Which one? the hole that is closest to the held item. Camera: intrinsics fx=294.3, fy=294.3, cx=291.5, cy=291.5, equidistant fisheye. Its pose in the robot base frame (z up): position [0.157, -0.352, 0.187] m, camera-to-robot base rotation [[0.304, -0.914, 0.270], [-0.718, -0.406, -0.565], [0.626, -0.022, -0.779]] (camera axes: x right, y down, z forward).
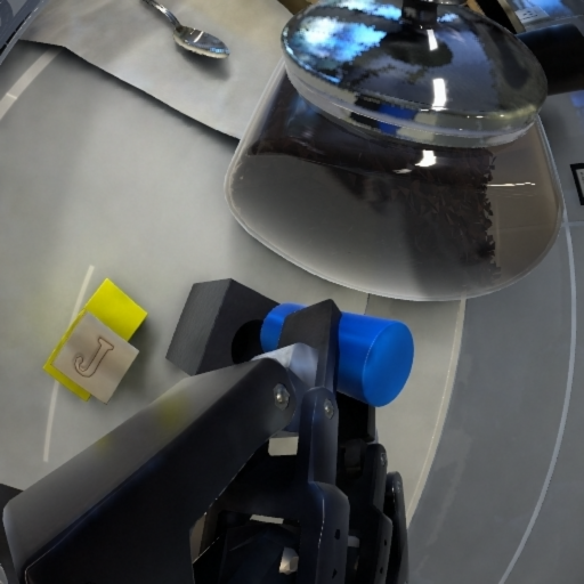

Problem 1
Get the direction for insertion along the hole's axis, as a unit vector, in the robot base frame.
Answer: [0.00, 0.00, -1.00]
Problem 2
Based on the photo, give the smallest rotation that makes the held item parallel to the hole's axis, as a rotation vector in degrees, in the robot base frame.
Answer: [0, 6, 0]
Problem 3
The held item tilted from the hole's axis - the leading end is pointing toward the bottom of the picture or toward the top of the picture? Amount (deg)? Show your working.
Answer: Leading end at [286, 333]
50 mm back along its center line: [369, 359]
If it were straight, that would be at [374, 344]
The difference has a component of 14.9 px toward the bottom of the picture
At about 2.87 px/mm, that's 14.9 / 2.87 = 5.2 mm
Its back end leans asin(5.2 / 50) = 6° that way, so its leading end points toward the top of the picture
Answer: Up, 6°
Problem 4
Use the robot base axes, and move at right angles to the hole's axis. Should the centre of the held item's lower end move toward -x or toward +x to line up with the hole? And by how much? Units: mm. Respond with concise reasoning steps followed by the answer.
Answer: Move toward the bottom of the picture ≈ 10.4 mm, along [-0.99, -0.16, 0.00]
Move away from the viewer ≈ -0.7 mm, along [0.16, -0.99, 0.00]
x: 10.4 × -0.99 + -0.7 × 0.16 = -10.4 mm
Answer: -x, 10.4 mm
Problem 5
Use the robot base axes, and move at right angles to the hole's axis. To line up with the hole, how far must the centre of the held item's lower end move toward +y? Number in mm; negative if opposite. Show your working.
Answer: Move toward the bottom of the picture ≈ 10.4 mm, along [-0.99, -0.16, 0.00]
Move away from the viewer ≈ -0.7 mm, along [0.16, -0.99, 0.00]
y: 10.4 × -0.16 + -0.7 × -0.99 = -1.0 mm
Answer: -1.0
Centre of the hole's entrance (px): [257, 348]
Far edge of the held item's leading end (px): [309, 338]
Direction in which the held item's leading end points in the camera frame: [-0.59, -0.07, 0.81]
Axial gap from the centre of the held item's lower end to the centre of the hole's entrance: 21.2 mm
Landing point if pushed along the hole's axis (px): [261, 329]
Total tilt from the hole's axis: 6°
